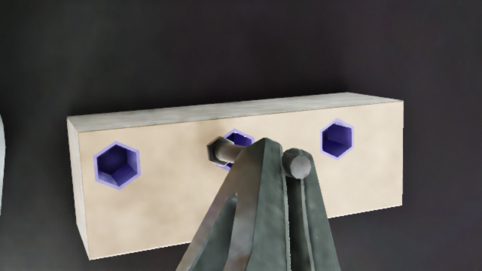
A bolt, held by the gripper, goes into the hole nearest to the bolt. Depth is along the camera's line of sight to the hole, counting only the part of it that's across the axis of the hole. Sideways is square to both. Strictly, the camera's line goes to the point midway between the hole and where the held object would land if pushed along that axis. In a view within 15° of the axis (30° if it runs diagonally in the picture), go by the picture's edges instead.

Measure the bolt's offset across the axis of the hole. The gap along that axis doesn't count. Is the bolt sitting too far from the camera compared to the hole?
No

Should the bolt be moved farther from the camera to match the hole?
Yes

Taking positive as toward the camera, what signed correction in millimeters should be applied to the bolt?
-6.6 mm

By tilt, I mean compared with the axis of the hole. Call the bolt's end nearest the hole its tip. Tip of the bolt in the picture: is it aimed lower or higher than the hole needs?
lower

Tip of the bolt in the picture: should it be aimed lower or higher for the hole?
higher
